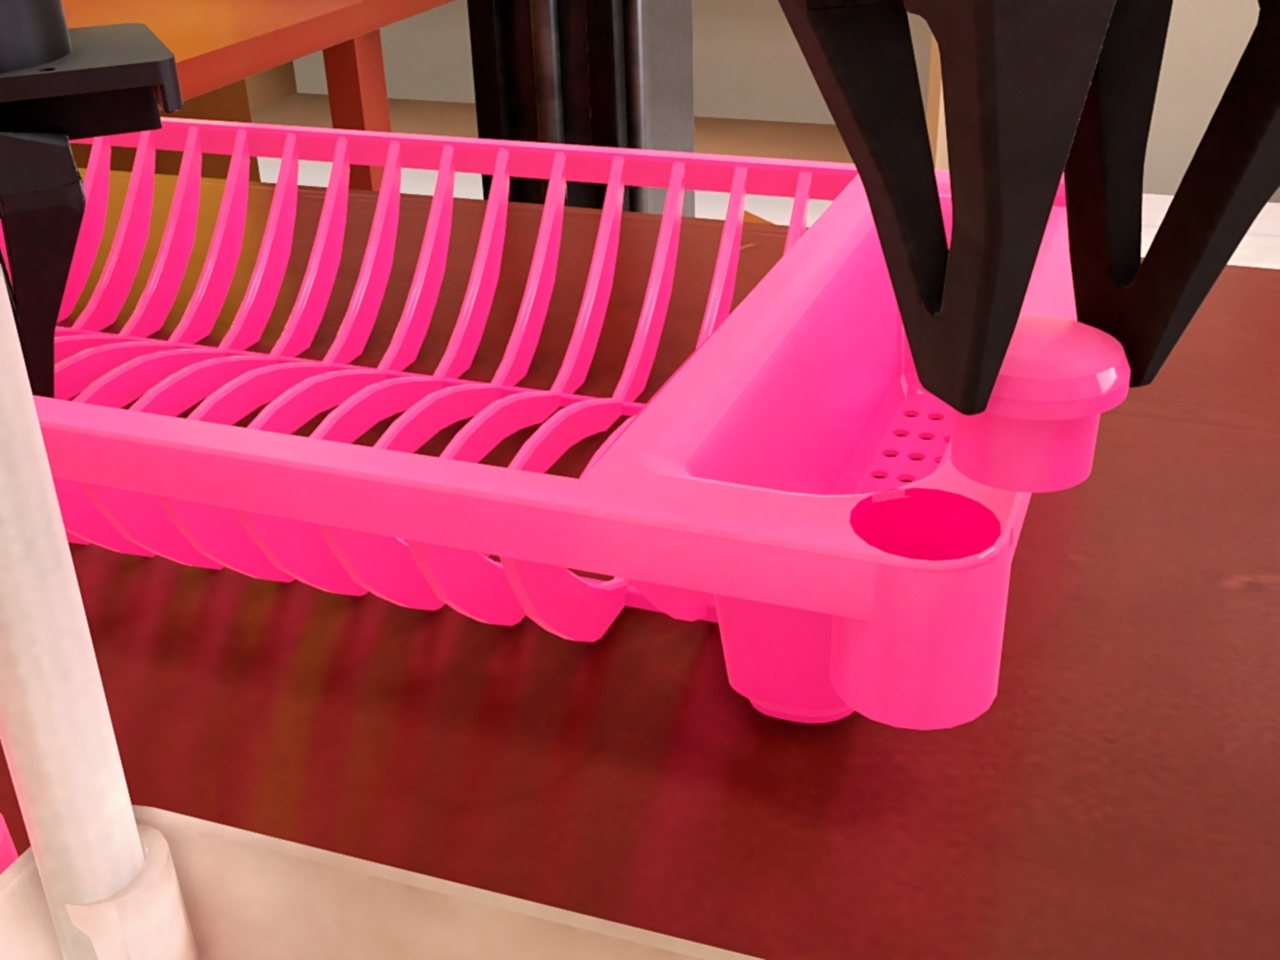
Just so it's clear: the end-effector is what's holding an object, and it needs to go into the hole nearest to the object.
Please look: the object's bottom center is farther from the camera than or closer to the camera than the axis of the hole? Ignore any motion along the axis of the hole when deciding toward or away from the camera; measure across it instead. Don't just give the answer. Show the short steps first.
Bottom at [1020, 461], hole at [924, 523]
Gap along the axis ≈ 9.0 mm
Pushed straight in, it lands at [1014, 510]
Its miss has a component of 21.5 px farther from the camera
Scale that way ≈ 2.93 px/mm
Offset = 21.5 / 2.93 = 7.3 mm
Answer: Farther
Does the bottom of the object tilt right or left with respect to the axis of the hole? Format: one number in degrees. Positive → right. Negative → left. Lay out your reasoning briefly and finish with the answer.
Bottom at [1020, 461]
20 mm back along its center line: [1032, 345]
If it were straight, that would be at [1032, 345]
The difference has a component of 0.3 px right
At about 6.69 px/mm, that's 0.3 / 6.69 = 0.0 mm
Its back end leans asin(0.0 / 20) = 0° that way
Answer: 0
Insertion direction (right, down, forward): [0.03, 0.89, 0.46]
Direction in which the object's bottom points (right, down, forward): [0.02, 0.89, 0.45]
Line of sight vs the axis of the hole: 61°
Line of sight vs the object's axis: 65°
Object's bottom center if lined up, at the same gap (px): [928, 474]
